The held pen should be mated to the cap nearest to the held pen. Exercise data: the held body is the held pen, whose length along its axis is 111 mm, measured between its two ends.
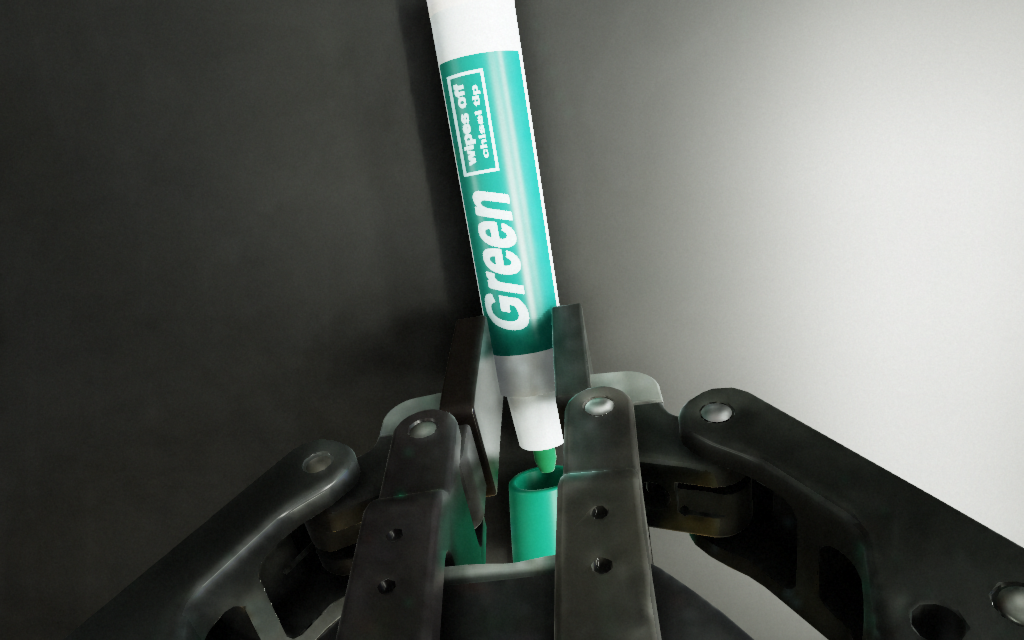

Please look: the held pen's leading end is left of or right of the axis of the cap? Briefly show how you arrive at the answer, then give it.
Leading end at (547, 471), cap at (541, 478)
Gap along the axis ≈ 2.3 mm
Pushed straight in, it lands at (549, 480)
Its miss has a component of 7.1 px right
Scale that way ≈ 4.18 px/mm
Offset = 7.1 / 4.18 = 1.7 mm
So: right
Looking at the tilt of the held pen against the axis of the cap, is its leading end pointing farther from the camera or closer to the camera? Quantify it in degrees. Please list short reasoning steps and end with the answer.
If it were straight, the held pen would be seen about 68° from end-on
It's seen about 69° from end-on
Its back end leans 69 - 68 = 1° farther from the camera, so its leading end points closer to the camera
So: 1° closer
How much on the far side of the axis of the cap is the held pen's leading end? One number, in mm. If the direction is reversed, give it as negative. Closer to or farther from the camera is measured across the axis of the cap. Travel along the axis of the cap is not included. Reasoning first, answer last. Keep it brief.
Leading end at (547, 471), cap at (541, 478)
Gap along the axis ≈ 2.3 mm
Pushed straight in, it lands at (549, 480)
Its miss has a component of 2.8 px closer to the camera
Scale that way ≈ 1.61 px/mm
Offset = 2.8 / 1.61 = 1.7 mm
So: -1.7
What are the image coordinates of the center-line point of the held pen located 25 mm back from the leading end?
(530, 369)
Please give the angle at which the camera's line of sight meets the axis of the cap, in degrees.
68
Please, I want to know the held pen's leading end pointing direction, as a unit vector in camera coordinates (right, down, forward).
[0.16, 0.97, 0.16]
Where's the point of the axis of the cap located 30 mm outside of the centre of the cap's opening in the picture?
(521, 358)
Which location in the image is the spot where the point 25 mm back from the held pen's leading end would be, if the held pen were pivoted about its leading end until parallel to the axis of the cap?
(530, 370)
